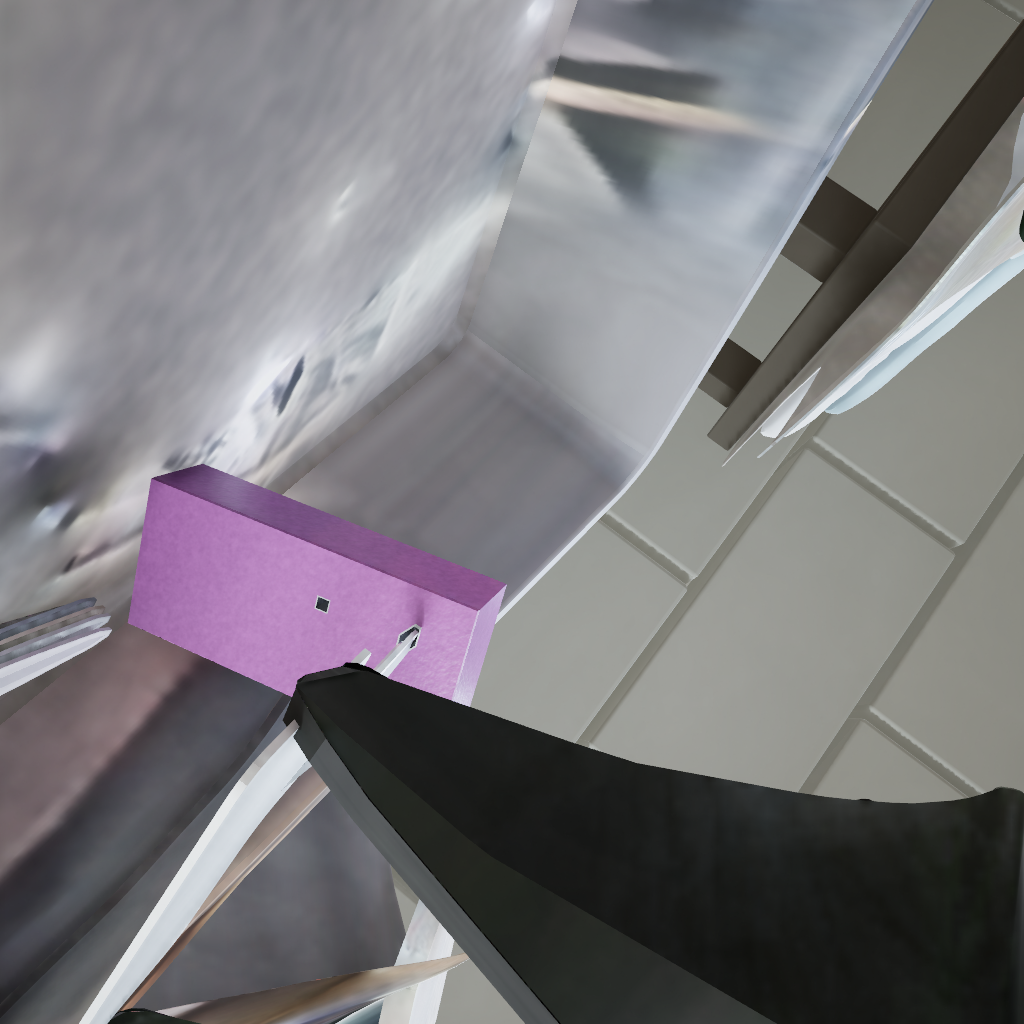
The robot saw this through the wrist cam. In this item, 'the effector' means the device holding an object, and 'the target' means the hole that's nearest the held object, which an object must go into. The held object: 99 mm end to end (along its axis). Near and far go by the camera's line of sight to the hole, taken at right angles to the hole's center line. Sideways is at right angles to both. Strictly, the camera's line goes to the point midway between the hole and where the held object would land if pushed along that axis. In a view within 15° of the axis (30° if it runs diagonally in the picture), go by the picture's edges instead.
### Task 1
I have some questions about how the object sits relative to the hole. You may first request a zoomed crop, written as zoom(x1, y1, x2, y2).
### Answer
zoom(350, 580, 460, 690)
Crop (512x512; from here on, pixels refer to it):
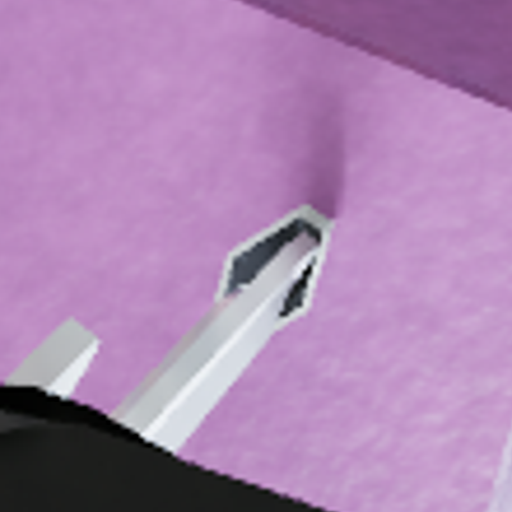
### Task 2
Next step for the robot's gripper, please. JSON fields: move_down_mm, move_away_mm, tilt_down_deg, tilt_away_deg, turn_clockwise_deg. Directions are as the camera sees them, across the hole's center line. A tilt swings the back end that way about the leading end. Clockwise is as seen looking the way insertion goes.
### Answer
{"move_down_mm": 0.0, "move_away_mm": 2.5, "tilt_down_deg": -4, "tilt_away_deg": 3, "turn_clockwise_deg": 0}
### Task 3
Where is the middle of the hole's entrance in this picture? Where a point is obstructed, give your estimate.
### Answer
[268, 281]
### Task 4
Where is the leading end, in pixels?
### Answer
[301, 254]
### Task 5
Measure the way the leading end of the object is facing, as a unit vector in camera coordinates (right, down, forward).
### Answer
[0.23, -0.24, 0.94]
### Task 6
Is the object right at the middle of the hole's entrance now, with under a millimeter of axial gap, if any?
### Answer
yes
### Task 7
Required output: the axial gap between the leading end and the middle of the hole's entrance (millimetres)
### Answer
0
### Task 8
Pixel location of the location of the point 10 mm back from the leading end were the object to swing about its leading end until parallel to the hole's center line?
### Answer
[208, 333]
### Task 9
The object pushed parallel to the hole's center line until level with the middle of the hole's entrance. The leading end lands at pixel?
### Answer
[304, 251]
